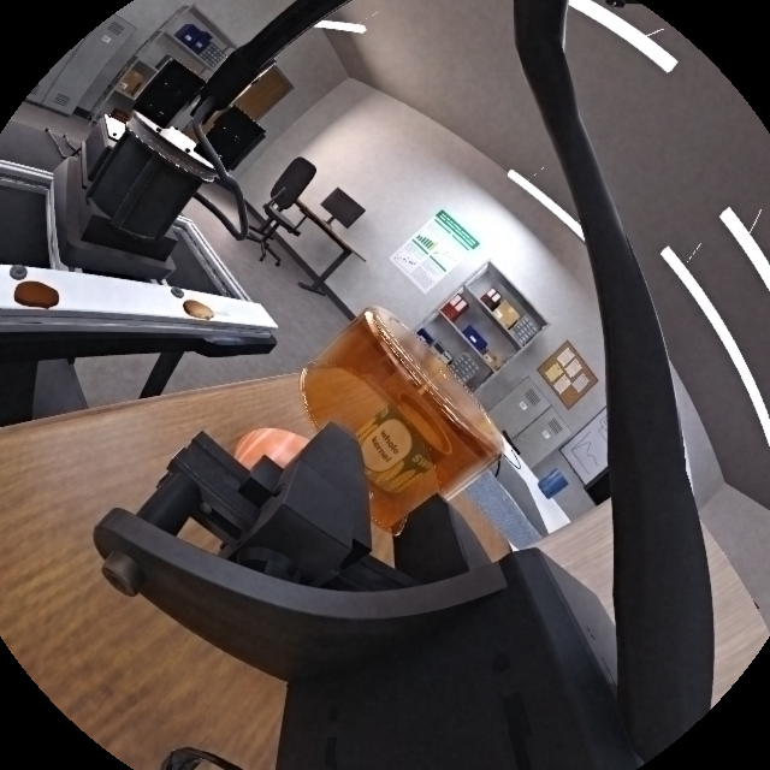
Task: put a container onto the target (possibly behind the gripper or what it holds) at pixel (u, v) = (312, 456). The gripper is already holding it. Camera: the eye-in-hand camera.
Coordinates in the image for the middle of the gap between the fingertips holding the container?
[377, 487]

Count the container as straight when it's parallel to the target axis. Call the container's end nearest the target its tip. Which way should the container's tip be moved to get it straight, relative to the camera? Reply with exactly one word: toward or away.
toward

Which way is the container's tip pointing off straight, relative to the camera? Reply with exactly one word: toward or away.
away

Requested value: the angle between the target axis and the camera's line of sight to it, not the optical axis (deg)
57

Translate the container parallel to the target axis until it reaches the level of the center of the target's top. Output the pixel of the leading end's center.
[326, 476]

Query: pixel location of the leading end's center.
[377, 433]

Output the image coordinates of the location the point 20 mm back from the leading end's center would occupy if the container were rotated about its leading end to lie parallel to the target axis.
[411, 403]

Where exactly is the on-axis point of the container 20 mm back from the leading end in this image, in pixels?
[411, 403]
